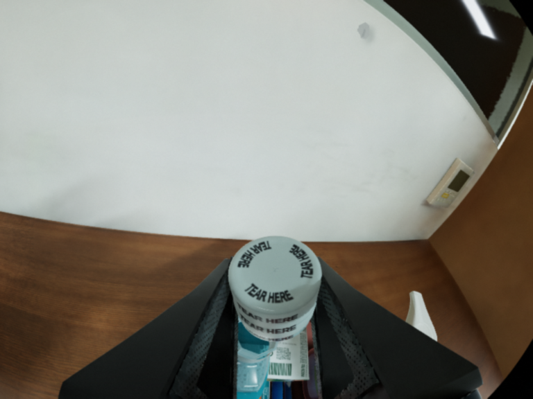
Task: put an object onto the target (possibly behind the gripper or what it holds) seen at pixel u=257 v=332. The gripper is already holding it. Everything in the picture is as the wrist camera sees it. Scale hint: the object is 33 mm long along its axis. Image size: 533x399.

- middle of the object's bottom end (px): (275, 308)
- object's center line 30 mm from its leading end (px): (274, 273)
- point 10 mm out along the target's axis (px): (263, 327)
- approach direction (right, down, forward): [-0.34, 0.73, 0.59]
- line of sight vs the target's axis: 25°
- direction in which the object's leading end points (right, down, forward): [0.04, 0.77, 0.63]
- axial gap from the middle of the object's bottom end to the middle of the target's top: 24.7 mm
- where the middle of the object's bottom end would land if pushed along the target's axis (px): (257, 325)
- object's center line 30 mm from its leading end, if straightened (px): (307, 274)
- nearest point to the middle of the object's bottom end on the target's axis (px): (274, 316)
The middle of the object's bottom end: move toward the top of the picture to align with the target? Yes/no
no
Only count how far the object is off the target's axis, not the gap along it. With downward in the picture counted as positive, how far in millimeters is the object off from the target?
-4.1 mm
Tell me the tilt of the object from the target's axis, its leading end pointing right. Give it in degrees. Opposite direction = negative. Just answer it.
22
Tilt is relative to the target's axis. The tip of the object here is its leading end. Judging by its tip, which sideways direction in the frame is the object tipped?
Right
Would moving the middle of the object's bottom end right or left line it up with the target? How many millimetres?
left, 0.3 mm
